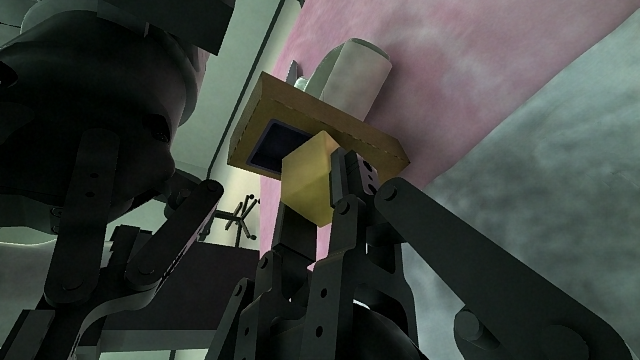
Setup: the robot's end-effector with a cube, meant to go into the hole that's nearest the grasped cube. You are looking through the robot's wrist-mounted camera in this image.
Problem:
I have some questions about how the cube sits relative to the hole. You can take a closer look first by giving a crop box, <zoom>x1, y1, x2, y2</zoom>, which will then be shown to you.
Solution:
<zoom>240, 50, 460, 270</zoom>
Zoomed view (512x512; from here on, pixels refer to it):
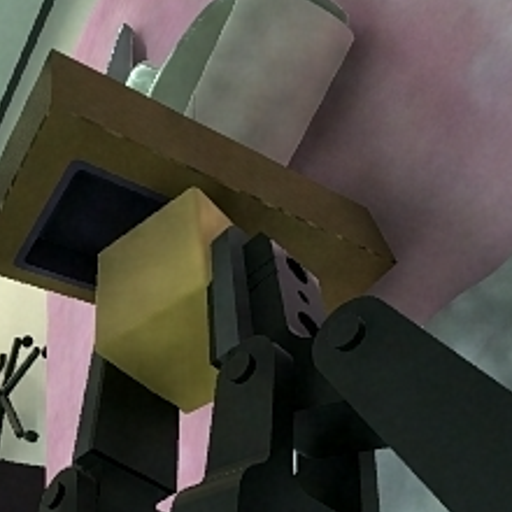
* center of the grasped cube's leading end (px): (186, 257)
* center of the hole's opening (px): (110, 240)
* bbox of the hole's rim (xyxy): [22, 167, 199, 299]
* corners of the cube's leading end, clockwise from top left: (96, 252), (194, 180), (273, 262), (179, 320)
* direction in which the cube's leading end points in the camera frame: [-0.05, -0.69, 0.72]
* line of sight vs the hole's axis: 41°
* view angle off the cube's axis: 40°
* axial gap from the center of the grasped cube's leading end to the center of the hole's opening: 6.2 mm
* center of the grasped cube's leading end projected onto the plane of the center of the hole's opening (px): (182, 241)
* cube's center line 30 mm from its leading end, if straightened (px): (205, 350)
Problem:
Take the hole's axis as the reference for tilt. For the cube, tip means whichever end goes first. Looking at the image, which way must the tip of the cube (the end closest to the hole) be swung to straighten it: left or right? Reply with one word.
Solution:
left
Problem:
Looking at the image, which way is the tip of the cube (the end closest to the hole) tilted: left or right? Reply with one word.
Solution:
right
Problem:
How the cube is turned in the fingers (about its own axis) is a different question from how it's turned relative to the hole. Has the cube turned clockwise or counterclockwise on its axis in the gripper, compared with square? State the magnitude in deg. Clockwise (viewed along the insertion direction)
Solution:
clockwise, 7°
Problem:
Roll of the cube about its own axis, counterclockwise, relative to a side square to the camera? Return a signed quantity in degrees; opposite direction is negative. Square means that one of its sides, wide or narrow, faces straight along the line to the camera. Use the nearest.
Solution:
36
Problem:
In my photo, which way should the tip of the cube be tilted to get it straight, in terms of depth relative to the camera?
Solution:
Toward the camera
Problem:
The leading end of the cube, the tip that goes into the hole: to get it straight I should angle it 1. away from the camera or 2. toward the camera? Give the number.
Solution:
2
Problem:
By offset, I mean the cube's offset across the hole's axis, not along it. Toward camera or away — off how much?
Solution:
3.9 mm away from the camera.
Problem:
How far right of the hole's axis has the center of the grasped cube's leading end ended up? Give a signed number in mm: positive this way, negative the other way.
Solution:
18.2
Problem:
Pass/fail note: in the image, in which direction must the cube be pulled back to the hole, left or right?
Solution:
Left
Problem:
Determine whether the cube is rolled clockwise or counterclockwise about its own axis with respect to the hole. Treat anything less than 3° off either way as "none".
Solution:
clockwise
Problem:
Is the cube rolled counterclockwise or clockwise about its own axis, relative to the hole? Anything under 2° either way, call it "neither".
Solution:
clockwise
